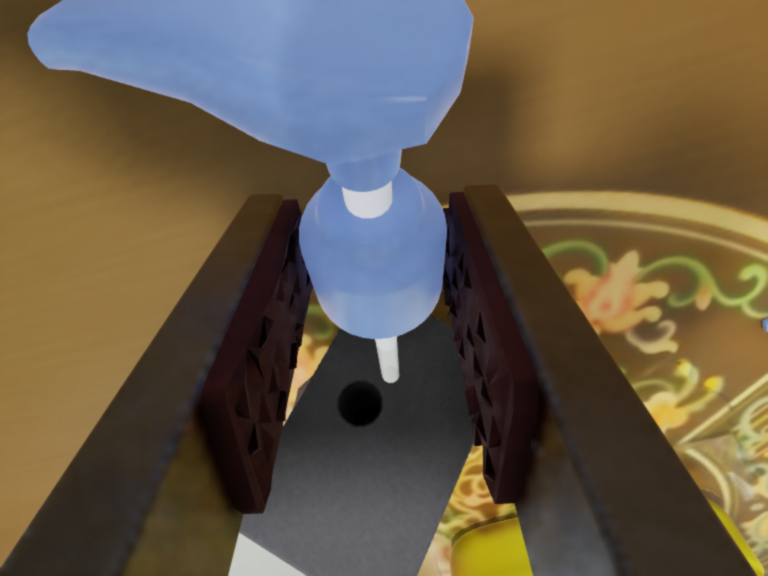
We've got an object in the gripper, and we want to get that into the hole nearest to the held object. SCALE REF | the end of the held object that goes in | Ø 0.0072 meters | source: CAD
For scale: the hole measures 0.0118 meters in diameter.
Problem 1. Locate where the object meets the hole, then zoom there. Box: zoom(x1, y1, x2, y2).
zoom(250, 260, 440, 450)
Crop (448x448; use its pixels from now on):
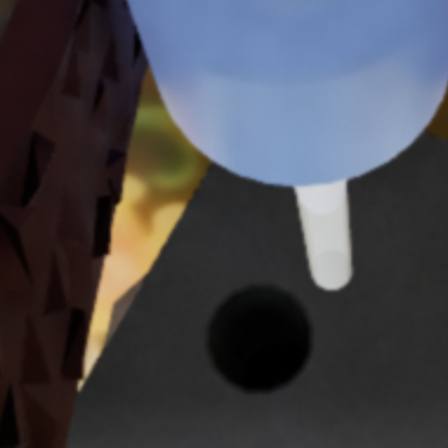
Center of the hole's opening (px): (259, 337)
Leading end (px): (331, 269)
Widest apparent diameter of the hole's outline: 104 px
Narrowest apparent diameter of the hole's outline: 99 px
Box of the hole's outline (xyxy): [209, 287, 309, 389]
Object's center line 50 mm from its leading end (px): (309, 90)
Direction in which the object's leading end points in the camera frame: [0.05, 0.43, 0.90]
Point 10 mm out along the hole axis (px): (251, 321)
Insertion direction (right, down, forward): [0.04, 0.40, 0.91]
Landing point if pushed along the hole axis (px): (332, 277)
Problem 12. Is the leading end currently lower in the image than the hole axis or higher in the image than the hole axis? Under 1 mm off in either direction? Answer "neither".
Higher
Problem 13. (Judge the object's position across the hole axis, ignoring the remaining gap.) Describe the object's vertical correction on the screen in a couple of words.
Move it down
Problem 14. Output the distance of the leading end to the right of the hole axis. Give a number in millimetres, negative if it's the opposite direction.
+8.5
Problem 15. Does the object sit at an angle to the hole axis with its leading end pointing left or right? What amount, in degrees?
0 deg
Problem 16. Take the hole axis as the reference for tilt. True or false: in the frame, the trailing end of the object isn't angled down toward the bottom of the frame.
True
